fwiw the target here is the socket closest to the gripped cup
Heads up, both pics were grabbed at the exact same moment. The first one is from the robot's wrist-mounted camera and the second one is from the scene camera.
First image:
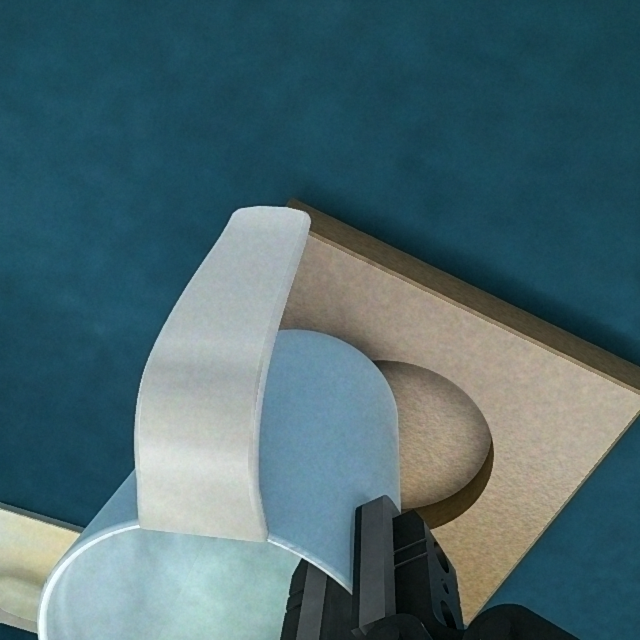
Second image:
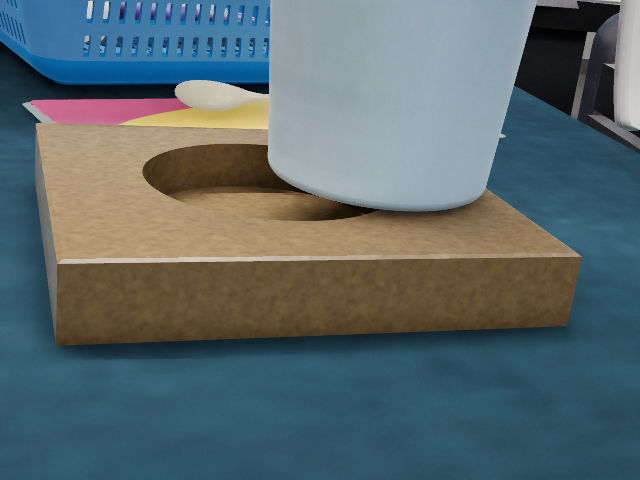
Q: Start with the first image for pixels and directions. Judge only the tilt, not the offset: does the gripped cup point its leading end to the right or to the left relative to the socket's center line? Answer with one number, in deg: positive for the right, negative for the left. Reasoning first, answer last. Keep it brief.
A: Leading end at (303, 412)
50 mm back along its center line: (270, 508)
If it were straight, that would be at (270, 510)
The difference has a component of 0.6 px to the left
At about 3.65 px/mm, that's 0.6 / 3.65 = 0.2 mm
Its rear end leans asin(0.2 / 50) = 0° that way
=> 0
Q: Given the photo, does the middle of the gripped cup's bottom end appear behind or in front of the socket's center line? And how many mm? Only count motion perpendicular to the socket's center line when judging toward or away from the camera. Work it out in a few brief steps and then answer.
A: The first image: leading end at (303, 412), socket at (386, 452)
The second image: leading end at (375, 176), socket at (269, 178)
Let g be the gap along the axis, d the offset away from the first image's camera, and s the offset to the right in the first image
s ≈ -30.1 mm
In the first image it looks -8.9 mm out along the axis: 0.58 g + 0.81 d + 0.08 s = -8.9
In the second image it looks 3.4 mm out along the axis: 0.96 g + 0.25 d - 0.15 s = 3.4
Solving: g = 1.1 mm, d = -8.8 mm
=> in front, 8.8 mm
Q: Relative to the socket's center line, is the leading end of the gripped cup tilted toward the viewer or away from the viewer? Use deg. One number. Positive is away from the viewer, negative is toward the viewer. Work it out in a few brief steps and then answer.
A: If it were straight, the gripped cup would be seen about 34° from end-on
It's seen about 33° from end-on
Its rear end leans 34 - 33 = 1° toward the viewer, so its leading end points away from the viewer
=> +1
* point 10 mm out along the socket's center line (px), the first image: (384, 470)
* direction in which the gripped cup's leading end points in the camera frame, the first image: [0.16, -0.41, 0.90]
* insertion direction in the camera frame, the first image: [0.16, -0.43, 0.89]
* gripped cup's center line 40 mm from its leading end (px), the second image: (395, 38)
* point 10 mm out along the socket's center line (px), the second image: (272, 143)
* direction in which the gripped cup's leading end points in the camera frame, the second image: [-0.12, 0.93, 0.35]
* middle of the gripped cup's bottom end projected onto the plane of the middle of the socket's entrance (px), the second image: (375, 180)
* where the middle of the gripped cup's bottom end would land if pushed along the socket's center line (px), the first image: (304, 410)
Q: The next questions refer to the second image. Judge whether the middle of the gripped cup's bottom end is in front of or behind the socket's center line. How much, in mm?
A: behind, 9.1 mm
